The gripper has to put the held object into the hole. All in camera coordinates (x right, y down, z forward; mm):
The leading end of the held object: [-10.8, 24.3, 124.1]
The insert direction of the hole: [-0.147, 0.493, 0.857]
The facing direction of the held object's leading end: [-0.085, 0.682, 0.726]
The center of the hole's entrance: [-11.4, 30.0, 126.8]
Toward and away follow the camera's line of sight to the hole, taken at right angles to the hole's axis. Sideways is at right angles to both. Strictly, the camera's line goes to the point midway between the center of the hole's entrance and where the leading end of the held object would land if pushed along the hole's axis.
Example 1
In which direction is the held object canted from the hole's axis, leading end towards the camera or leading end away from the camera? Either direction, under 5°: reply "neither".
towards

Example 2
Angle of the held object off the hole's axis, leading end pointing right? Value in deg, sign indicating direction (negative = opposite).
5.6

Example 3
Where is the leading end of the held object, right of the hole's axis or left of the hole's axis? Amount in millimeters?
left, 0.8 mm

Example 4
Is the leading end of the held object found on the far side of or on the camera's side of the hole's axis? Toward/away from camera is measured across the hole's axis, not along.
far side
